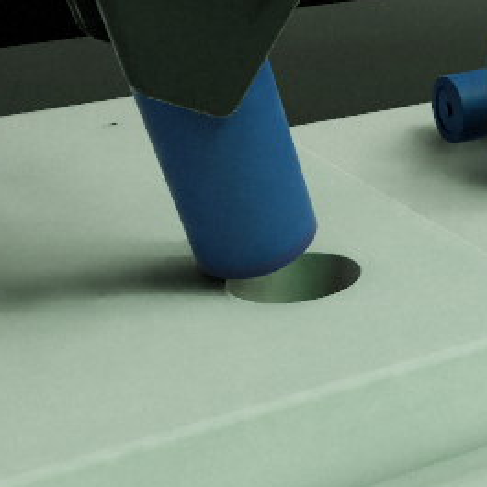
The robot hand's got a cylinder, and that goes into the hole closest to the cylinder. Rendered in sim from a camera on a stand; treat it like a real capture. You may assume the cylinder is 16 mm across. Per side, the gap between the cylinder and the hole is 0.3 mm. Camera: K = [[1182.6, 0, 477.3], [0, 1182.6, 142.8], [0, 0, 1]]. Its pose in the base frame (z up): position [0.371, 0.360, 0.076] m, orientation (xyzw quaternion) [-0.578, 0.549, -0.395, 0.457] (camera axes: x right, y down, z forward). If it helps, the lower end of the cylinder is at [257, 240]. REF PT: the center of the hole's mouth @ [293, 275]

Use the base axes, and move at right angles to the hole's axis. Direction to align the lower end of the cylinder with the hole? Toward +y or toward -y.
-y
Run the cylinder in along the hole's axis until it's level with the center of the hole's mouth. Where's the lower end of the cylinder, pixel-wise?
[260, 270]
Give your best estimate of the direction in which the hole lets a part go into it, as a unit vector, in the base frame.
[0.00, 0.00, -1.00]
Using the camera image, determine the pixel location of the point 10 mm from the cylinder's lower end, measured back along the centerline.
[236, 178]
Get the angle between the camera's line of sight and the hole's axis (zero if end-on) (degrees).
69
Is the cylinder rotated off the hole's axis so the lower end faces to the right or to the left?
right
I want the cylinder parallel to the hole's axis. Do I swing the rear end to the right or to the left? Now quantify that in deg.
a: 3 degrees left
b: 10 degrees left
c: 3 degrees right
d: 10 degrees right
d
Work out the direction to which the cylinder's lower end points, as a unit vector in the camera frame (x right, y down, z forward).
[0.16, 0.81, 0.56]
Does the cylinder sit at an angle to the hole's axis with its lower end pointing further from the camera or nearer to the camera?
further
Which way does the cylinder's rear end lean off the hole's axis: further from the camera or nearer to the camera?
nearer
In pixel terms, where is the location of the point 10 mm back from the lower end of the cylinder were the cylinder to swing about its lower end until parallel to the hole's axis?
[249, 165]
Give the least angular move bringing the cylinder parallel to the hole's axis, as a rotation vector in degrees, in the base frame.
[5, 19, 0]
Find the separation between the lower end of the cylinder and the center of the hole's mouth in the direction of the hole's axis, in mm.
4
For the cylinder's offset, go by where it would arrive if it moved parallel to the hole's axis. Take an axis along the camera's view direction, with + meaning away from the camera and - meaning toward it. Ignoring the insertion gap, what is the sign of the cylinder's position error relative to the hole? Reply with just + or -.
+
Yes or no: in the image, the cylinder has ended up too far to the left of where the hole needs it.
Yes
